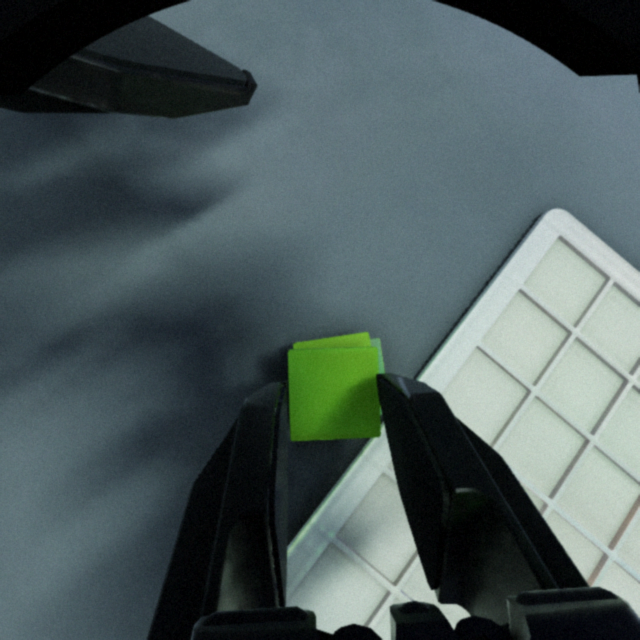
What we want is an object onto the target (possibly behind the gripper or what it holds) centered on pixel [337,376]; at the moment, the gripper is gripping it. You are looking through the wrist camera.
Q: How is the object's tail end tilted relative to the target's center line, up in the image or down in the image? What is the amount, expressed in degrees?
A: down, 5°
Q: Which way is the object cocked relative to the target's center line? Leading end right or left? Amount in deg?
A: right, 3°
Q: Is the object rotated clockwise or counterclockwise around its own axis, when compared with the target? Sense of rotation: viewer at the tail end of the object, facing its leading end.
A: clockwise
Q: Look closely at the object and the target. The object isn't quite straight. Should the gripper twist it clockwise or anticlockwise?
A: anticlockwise
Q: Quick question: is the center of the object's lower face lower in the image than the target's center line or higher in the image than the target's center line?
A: lower
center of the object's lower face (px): [333, 391]
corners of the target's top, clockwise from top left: [292, 342], [368, 331], [382, 409], [304, 423]
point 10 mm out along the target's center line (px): [342, 377]
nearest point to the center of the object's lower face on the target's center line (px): [343, 377]
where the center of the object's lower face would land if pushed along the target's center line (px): [328, 389]
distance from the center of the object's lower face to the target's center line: 5.3 mm
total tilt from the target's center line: 6°
